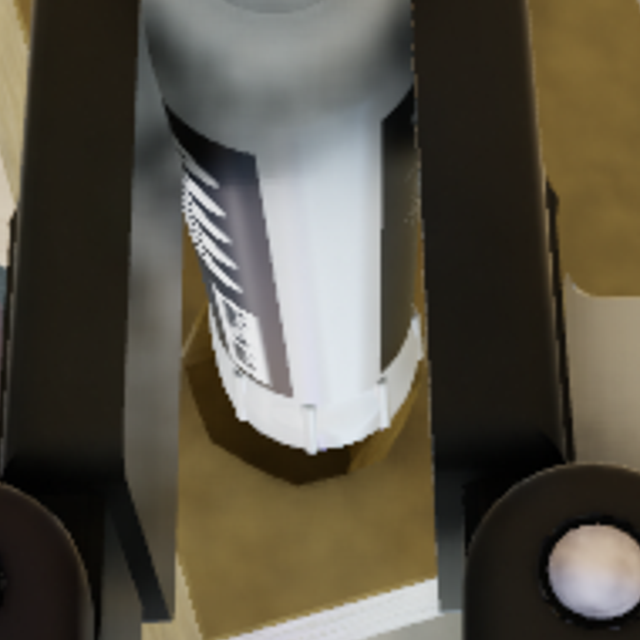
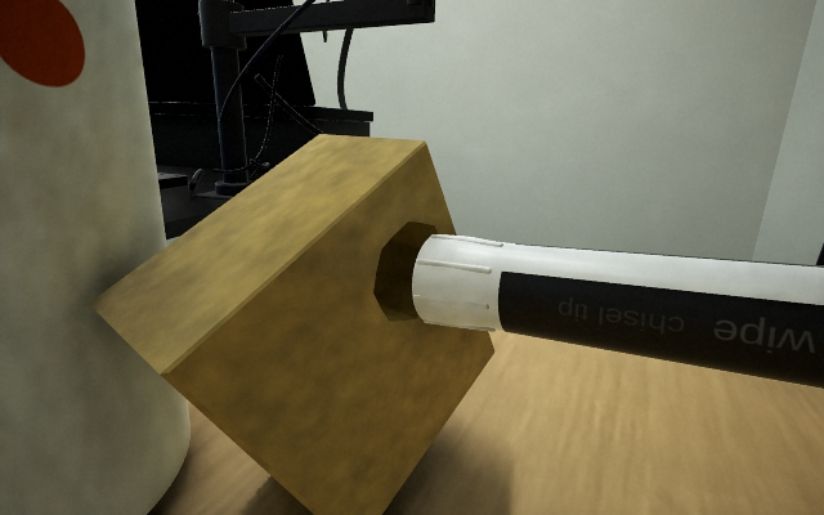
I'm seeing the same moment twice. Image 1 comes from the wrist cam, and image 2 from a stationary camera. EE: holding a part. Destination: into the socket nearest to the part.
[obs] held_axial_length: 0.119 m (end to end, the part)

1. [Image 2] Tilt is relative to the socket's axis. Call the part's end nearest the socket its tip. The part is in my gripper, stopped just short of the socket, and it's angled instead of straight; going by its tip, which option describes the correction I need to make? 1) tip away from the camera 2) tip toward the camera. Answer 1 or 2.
1
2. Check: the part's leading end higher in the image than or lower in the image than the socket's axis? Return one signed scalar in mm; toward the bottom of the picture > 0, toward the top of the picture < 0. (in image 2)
-0.2
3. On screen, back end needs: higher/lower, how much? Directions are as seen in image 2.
Lower, 9°
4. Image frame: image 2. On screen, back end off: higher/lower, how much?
Higher, 9°
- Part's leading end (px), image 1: (317, 351)
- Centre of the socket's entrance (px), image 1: (302, 366)
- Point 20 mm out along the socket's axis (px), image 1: (343, 304)
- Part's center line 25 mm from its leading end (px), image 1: (310, 279)
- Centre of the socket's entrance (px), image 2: (412, 272)
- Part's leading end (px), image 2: (433, 278)
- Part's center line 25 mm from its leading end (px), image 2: (551, 292)
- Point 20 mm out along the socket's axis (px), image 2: (487, 296)
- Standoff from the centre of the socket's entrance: 6.6 mm
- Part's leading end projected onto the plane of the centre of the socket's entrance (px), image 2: (411, 271)
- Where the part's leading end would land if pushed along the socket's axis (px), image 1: (305, 370)
